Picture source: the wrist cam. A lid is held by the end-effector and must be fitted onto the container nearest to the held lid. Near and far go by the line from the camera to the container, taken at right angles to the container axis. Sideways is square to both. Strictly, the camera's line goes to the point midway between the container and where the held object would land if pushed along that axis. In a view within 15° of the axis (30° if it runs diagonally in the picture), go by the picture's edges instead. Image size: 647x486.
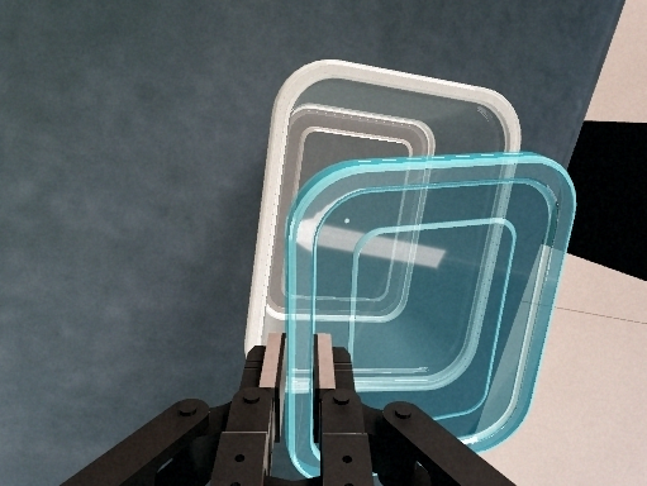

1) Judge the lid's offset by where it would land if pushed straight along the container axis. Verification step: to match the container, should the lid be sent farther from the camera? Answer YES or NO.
NO
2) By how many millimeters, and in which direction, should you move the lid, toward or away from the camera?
24 mm toward the camera
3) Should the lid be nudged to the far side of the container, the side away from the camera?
No
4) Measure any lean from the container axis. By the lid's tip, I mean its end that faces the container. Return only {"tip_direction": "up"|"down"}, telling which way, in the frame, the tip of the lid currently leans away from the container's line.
{"tip_direction": "up"}
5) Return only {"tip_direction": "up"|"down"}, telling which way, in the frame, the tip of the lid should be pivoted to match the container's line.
{"tip_direction": "down"}
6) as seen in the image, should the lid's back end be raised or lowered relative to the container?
it should be raised.
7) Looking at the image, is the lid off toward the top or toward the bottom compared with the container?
It's off toward the bottom of the image.
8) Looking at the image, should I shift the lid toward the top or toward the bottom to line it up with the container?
Shift it toward the top of the image.
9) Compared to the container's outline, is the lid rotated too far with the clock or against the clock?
against
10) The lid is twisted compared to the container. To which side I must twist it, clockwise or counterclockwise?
Clockwise
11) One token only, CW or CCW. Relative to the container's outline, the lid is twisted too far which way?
CCW
